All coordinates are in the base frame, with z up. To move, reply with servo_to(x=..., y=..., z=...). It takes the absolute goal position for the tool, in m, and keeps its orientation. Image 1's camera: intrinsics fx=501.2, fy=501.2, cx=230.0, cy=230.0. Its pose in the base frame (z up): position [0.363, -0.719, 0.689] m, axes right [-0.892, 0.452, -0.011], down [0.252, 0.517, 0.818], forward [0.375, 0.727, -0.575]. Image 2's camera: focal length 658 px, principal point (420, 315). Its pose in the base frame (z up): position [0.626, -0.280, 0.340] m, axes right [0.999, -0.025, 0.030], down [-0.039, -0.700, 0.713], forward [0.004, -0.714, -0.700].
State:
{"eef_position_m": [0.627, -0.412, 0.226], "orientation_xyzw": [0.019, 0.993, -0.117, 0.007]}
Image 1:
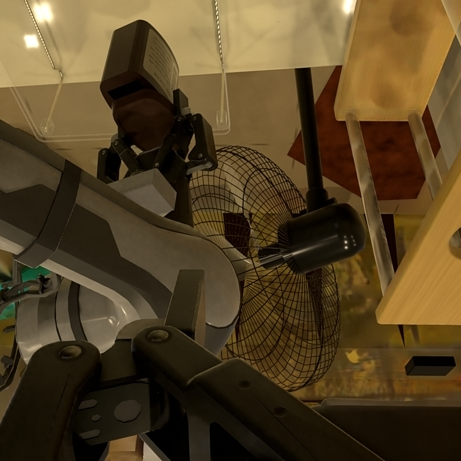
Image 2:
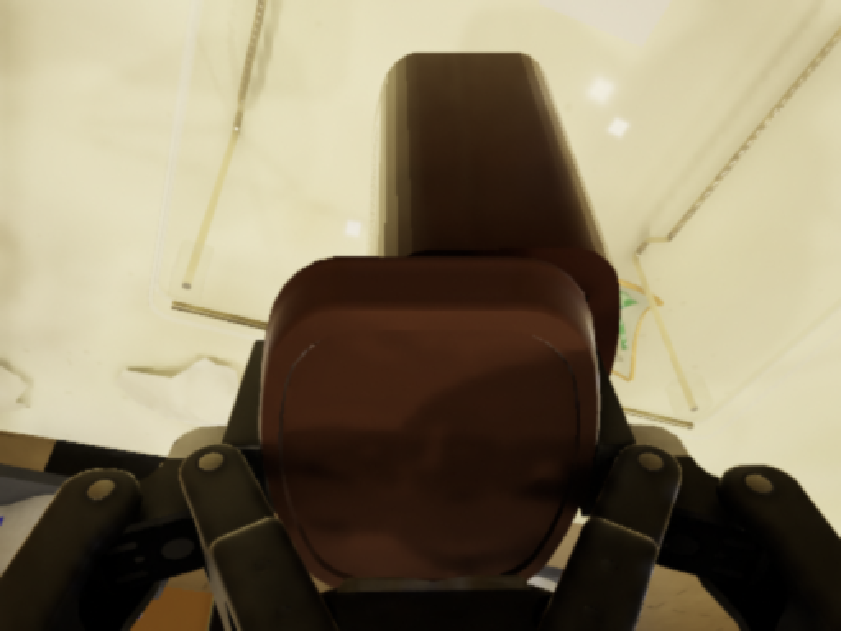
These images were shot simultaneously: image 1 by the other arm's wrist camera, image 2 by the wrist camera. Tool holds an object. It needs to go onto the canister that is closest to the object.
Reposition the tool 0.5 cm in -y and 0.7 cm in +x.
servo_to(x=0.634, y=-0.417, z=0.226)
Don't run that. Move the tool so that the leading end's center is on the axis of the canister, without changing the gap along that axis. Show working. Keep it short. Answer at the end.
Now at [0.627, -0.412, 0.226]
Move by [0.016, -0.012, 0.000]
x: 0.627 + 0.016 = 0.643
y: -0.412 - 0.012 = -0.424
z: 0.226 + 0.000 = 0.226
=> servo_to(x=0.643, y=-0.424, z=0.226)
